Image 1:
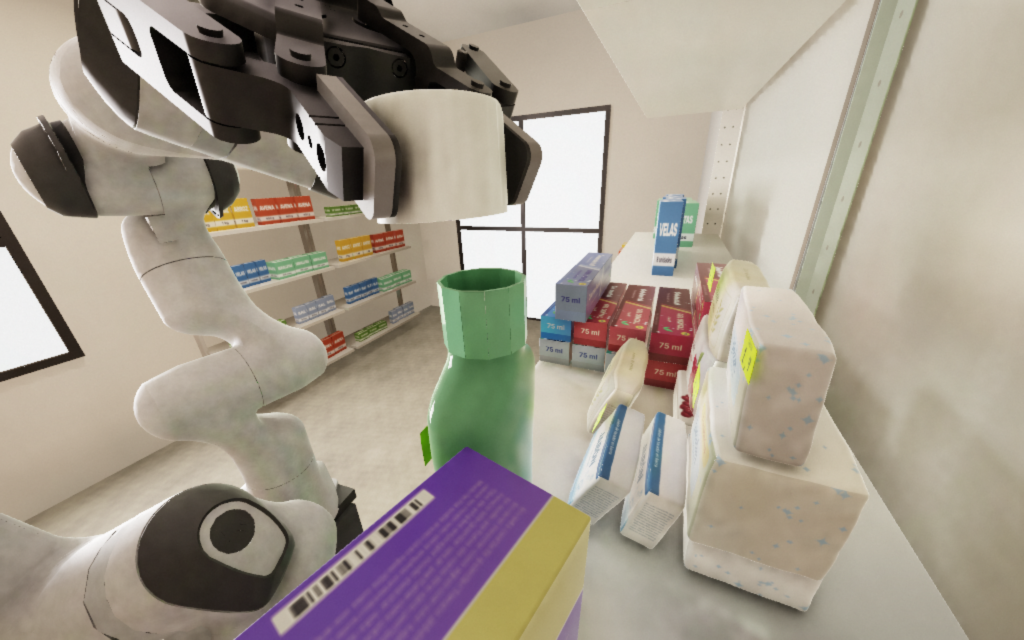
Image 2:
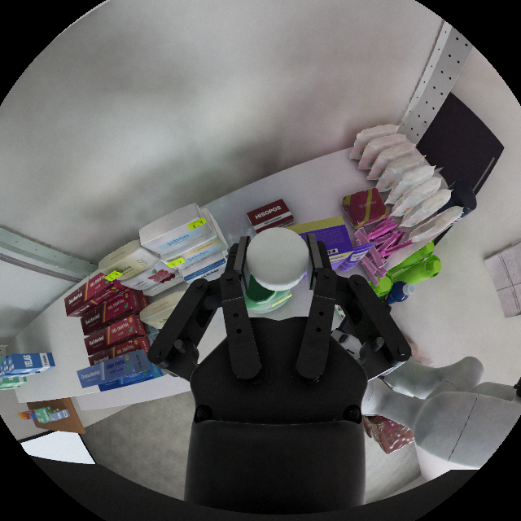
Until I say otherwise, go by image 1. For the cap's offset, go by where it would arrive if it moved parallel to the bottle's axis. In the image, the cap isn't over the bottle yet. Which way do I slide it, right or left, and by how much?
Right, 11.5 mm
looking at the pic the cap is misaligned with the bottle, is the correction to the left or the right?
to the right
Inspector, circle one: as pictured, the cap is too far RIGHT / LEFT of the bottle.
Left
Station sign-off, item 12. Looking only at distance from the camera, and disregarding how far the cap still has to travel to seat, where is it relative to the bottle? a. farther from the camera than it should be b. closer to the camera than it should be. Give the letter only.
b
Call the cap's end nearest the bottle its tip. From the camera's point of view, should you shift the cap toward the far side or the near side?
The far side
